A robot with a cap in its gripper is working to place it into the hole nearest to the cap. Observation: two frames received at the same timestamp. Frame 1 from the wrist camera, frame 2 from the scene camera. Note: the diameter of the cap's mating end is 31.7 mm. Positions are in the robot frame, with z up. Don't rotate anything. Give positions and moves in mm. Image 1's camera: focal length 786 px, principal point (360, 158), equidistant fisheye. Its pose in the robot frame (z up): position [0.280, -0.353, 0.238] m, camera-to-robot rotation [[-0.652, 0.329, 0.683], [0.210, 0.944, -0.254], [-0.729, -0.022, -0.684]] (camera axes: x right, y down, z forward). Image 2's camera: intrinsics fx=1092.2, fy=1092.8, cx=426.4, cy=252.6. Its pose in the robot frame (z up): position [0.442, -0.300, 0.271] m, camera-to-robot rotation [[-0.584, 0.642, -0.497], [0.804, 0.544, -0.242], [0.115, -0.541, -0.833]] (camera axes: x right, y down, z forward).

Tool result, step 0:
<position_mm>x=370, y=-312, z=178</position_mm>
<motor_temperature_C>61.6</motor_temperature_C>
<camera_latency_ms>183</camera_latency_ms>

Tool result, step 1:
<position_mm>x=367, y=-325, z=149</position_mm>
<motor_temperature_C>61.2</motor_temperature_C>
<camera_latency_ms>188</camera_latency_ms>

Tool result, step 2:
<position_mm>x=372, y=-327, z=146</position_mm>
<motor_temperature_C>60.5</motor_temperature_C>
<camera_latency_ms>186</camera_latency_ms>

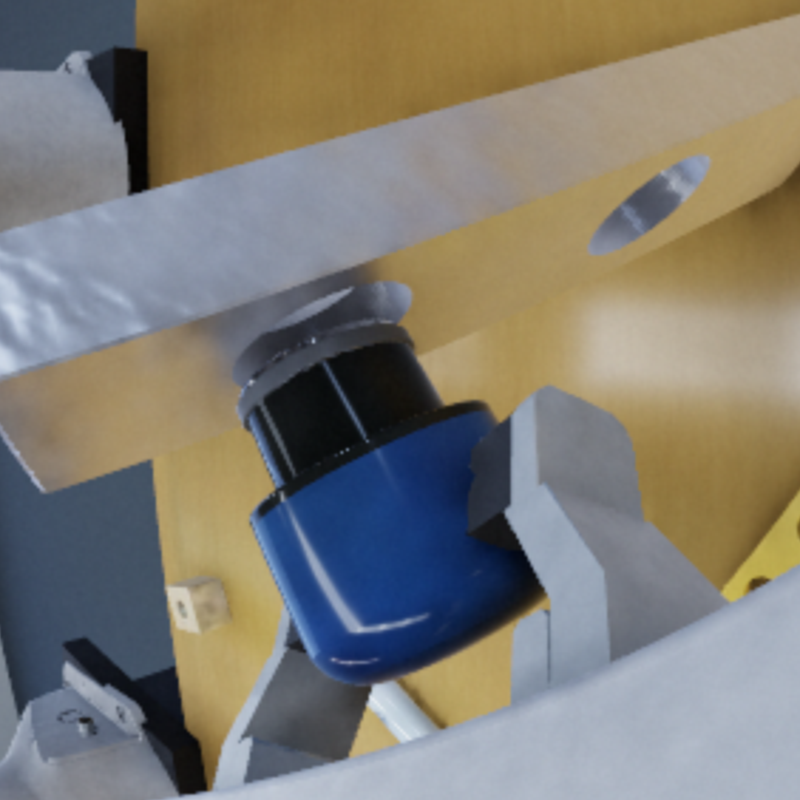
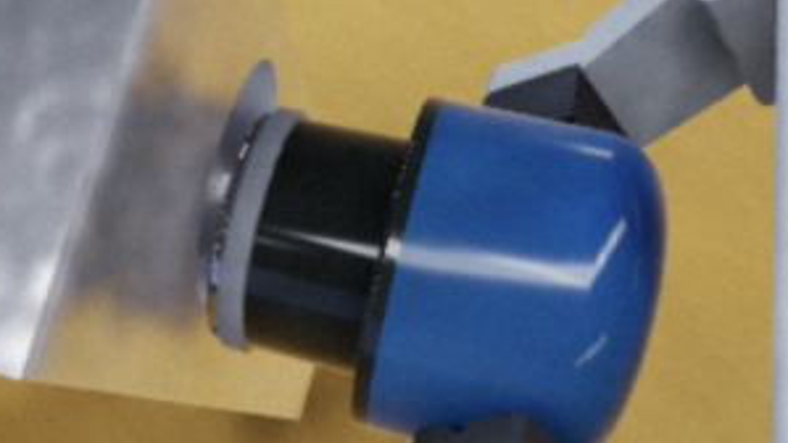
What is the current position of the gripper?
x=372, y=-327, z=146
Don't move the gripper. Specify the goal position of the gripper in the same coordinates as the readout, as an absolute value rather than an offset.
x=372, y=-327, z=146
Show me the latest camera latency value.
186 ms
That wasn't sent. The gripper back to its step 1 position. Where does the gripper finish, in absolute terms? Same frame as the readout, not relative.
x=367, y=-325, z=149
